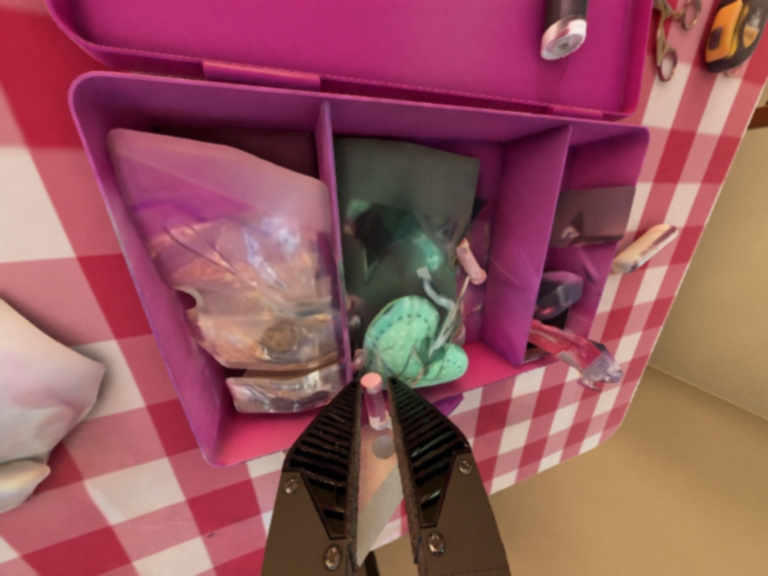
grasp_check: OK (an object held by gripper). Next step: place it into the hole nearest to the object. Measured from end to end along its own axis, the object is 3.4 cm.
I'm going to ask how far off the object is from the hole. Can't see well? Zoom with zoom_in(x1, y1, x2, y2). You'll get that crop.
zoom_in(320, 370, 440, 490)
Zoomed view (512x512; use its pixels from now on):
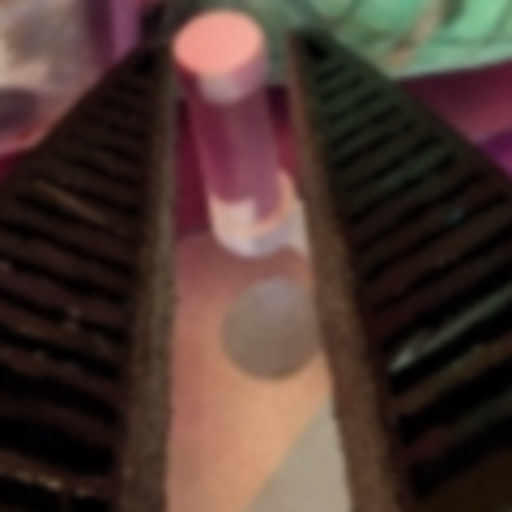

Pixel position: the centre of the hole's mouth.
[273, 327]

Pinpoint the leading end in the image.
[256, 221]

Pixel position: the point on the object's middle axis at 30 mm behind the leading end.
[232, 57]

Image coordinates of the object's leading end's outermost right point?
[299, 212]

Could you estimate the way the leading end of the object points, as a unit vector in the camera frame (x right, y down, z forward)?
[0.10, 0.93, 0.36]

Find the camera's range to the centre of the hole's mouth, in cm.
18.2 cm

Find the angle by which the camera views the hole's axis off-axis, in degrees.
36°

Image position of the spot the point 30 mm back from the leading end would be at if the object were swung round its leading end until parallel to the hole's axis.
[230, 59]

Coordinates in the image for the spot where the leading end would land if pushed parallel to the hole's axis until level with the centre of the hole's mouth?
[268, 300]

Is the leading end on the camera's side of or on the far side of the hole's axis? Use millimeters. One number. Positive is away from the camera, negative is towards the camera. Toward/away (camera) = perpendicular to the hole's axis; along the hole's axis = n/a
4.3
